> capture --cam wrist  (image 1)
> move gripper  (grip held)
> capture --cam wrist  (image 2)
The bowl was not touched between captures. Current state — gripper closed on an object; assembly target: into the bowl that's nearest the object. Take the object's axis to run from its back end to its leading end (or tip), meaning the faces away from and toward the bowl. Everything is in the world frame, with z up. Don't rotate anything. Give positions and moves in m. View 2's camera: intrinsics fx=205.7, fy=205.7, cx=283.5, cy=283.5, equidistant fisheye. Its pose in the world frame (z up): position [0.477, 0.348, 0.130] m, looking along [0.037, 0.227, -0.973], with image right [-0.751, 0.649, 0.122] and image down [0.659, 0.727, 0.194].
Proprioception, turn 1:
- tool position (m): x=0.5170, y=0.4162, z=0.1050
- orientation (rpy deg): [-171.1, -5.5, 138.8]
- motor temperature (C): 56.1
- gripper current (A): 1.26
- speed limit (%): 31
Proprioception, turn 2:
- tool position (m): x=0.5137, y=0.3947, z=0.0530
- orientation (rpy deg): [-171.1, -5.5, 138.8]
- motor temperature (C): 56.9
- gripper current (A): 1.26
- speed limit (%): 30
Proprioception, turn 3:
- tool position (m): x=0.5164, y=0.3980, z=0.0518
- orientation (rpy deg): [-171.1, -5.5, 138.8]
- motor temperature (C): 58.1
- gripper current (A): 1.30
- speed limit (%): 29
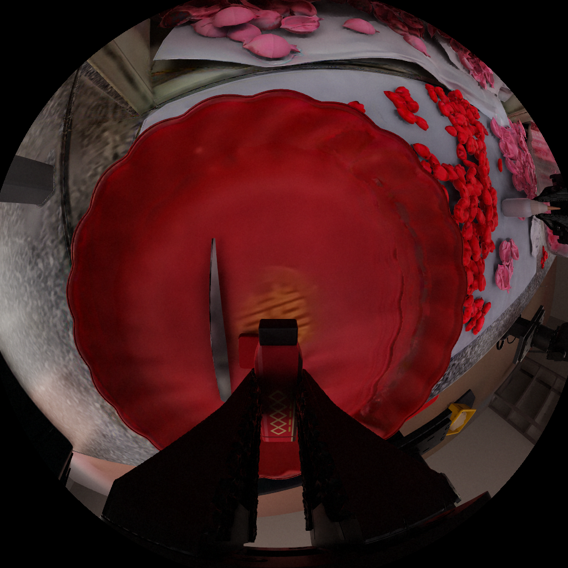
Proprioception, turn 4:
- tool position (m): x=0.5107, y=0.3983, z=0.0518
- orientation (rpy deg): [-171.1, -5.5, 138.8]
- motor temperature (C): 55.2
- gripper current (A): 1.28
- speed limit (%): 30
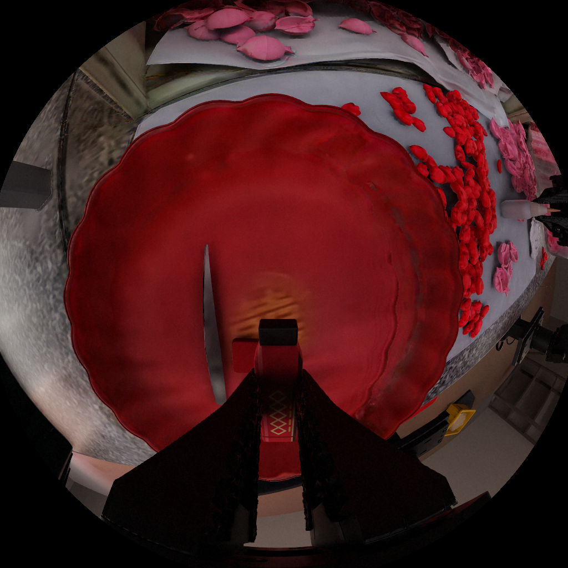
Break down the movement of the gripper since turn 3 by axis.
x=-0.0057, y=0.0003, z=0.0000
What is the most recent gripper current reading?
1.28 A
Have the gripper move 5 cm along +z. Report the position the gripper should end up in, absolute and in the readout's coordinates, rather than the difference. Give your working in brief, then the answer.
Now at x=0.5107, y=0.3983, z=0.0518
Move by x=0.0000, y=0.0000, z=0.0500
x: 0.5107 + 0.0000 = 0.5107
y: 0.3983 + 0.0000 = 0.3983
z: 0.0518 + 0.0500 = 0.1018
Answer: x=0.5107, y=0.3983, z=0.1018
